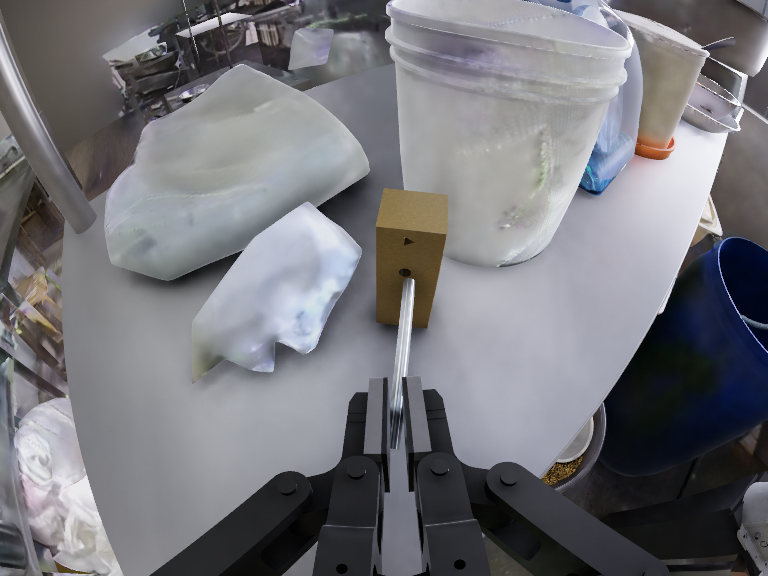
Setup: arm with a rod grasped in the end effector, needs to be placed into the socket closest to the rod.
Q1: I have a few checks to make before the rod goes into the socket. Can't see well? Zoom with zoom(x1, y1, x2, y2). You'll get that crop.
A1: zoom(360, 250, 460, 350)
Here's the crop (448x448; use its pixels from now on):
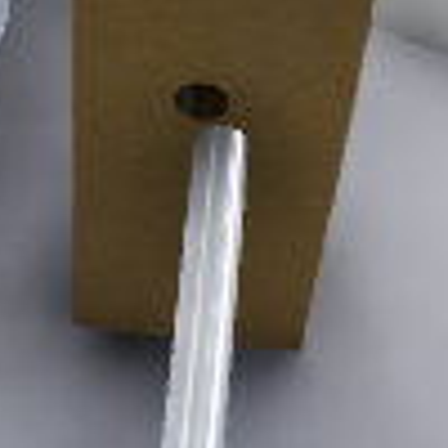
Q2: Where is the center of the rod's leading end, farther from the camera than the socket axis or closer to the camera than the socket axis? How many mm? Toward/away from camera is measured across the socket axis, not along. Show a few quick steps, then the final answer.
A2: Leading end at (221, 142), socket at (201, 101)
Gap along the axis ≈ 3.9 mm
Pushed straight in, it lands at (224, 115)
Its miss has a component of 11.3 px farther from the camera
Scale that way ≈ 5.73 px/mm
Offset = 11.3 / 5.73 = 2.0 mm
Final answer: farther, 2.0 mm
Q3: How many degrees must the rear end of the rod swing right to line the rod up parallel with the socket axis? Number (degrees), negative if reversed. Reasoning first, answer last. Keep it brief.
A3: Leading end at (221, 142)
30 mm back along its center line: (199, 379)
If it were straight, that would be at (194, 378)
The difference has a component of 4.9 px right
At about 10.07 px/mm, that's 4.9 / 10.07 = 0.5 mm
Its rear end leans asin(0.5 / 30) = 1° that way, so its leading end points left
Final answer: -1
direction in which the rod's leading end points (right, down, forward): [0.11, -0.79, 0.60]
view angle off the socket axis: 50°
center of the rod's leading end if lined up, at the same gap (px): (198, 128)
